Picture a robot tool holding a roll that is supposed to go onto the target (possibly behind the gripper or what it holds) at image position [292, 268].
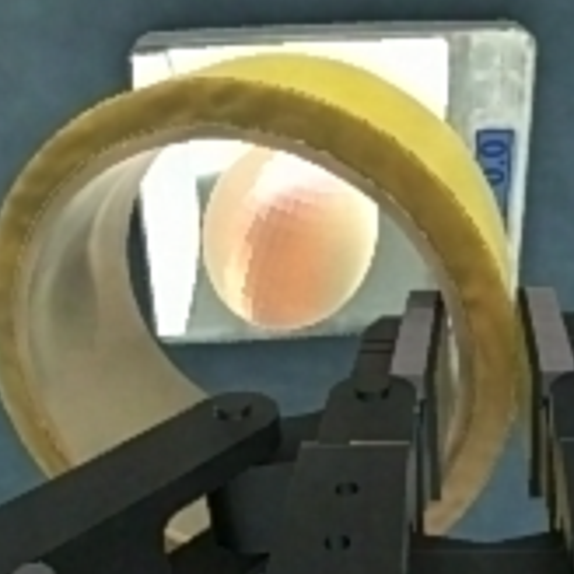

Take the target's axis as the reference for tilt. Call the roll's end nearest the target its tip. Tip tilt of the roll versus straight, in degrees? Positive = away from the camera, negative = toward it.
+9°
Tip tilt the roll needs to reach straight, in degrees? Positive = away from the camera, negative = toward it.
-9°
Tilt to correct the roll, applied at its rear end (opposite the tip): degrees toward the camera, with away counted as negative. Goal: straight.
-9°
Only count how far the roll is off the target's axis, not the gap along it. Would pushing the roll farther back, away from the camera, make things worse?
No
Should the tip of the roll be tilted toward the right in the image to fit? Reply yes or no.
no
